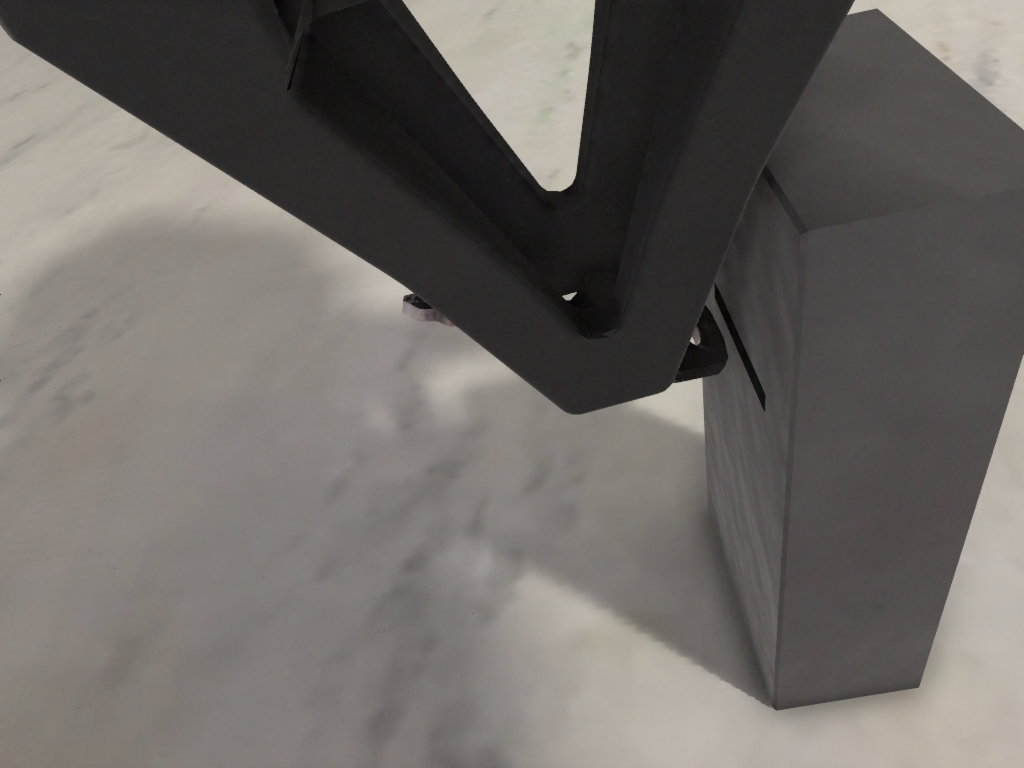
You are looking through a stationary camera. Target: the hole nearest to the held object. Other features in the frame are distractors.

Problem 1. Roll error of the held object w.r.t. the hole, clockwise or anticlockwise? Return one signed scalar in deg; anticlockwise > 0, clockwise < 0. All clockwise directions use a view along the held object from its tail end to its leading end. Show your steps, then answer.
Across its leading end, its midline runs from (713, 337) to (718, 325)
Matched to the hole, that would run from (713, 337) to (718, 325)
So it's rolled about 0°
Answer: 0
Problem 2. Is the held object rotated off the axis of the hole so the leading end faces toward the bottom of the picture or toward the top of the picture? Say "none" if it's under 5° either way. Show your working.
Leading end at (716, 331)
30 mm back along its center line: (516, 313)
If it were straight, that would be at (516, 370)
The difference has a component of 53.8 px toward the top of the picture
At about 6.91 px/mm, that's 53.8 / 6.91 = 7.8 mm
Its tail end leans asin(7.8 / 30) = 15° that way, so its leading end points toward the bottom of the picture
Answer: down
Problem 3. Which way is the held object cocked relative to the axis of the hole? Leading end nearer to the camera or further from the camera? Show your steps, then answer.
If it were straight, the held object would be seen about 80° from end-on
It's seen about 66° from end-on
Its tail end leans 80 - 66 = 14° nearer to the camera, so its leading end points further from the camera
Answer: further
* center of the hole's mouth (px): (737, 341)
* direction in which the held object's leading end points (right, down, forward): [0.98, 0.07, 0.18]
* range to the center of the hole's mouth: 12.3 cm
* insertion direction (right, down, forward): [0.98, -0.19, -0.07]
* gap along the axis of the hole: 2.4 mm
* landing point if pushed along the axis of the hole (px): (732, 328)
